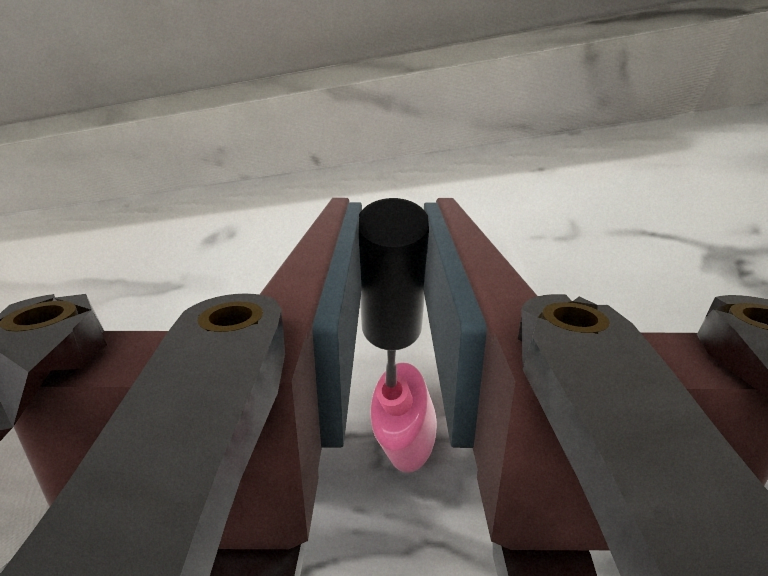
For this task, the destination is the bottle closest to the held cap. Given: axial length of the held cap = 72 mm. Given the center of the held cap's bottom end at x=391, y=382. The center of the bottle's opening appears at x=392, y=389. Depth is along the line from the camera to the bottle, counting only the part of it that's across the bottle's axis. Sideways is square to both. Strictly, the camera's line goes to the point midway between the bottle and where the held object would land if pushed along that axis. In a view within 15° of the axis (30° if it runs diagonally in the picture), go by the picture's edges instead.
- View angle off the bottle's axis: 22°
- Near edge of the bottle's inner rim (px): x=396, y=399
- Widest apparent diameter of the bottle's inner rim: 21 px
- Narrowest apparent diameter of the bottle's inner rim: 20 px
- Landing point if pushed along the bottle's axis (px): x=392, y=385
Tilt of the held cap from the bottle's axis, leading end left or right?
Left
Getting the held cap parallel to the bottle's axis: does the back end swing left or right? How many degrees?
12° left
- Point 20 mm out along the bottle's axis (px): x=380, y=366
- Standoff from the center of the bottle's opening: 3.0 mm
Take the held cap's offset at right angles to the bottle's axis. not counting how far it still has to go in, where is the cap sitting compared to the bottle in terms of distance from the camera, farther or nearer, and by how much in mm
farther, 1.3 mm
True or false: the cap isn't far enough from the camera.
False
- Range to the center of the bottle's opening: 15.6 cm
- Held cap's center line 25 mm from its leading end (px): x=391, y=341
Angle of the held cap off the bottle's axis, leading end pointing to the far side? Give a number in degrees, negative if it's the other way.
-2
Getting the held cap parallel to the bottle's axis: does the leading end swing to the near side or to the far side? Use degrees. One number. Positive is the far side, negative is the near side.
+2
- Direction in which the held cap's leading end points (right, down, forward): [0.01, 0.63, 0.77]
